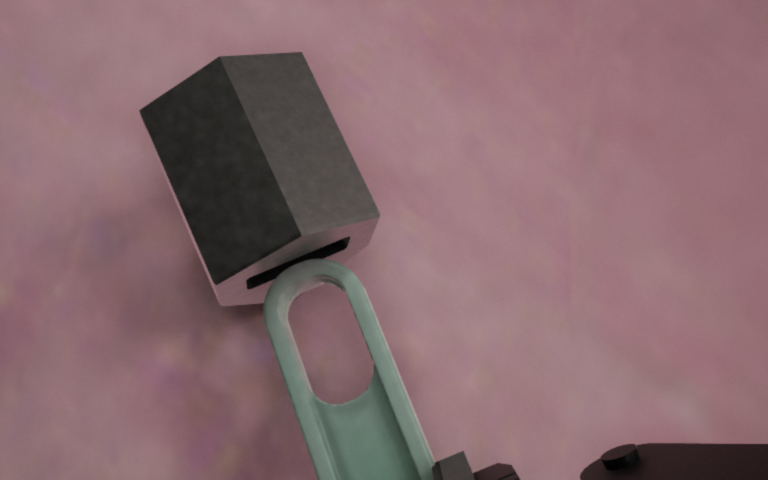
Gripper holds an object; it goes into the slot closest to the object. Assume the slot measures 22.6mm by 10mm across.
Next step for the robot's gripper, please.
Swing the object's rear end 3.8° to the right and 4.4° away from the viewer, pivoting on its leading end. Roll it 13.1° clockwise, as seen from its rear end. Move the object 0.8 mm toward the viewer. Then push it straight in.
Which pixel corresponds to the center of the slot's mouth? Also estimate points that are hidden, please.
(298, 263)
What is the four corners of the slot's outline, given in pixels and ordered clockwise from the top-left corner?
(246, 279), (350, 235), (346, 248), (247, 290)
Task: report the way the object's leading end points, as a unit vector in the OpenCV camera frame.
[-0.36, -0.89, 0.28]
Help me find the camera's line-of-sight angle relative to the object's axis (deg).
73.4°
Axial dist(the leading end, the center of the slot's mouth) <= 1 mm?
yes
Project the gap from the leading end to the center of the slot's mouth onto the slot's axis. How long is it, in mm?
0.8 mm
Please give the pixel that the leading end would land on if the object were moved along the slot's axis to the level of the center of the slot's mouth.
(299, 263)
